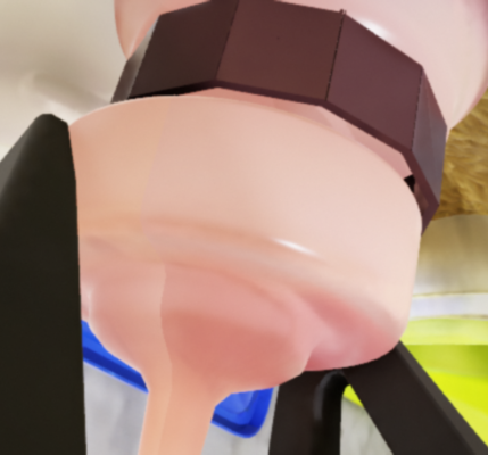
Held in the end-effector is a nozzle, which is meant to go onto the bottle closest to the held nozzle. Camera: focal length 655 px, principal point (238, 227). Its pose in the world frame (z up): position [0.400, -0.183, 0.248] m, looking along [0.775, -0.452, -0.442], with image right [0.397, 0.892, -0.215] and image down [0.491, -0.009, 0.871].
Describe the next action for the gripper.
Move the nozzle 4 mm right and 3 mm to the near side. Then slide it straight on.

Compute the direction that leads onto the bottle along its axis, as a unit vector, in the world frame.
[0.00, 0.00, -1.00]

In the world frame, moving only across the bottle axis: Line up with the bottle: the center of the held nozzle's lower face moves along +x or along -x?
-x

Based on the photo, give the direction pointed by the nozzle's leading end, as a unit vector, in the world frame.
[-0.01, -0.01, -1.00]

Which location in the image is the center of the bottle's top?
(260, 195)

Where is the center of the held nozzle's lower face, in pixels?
(229, 208)

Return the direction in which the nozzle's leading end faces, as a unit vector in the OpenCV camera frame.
[0.20, -0.88, 0.44]

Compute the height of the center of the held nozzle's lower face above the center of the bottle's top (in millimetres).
2

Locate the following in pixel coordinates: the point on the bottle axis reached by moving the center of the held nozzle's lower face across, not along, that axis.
(258, 205)

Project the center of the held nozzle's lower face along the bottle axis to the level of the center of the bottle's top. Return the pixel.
(232, 198)

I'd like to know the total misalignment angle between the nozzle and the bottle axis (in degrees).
1
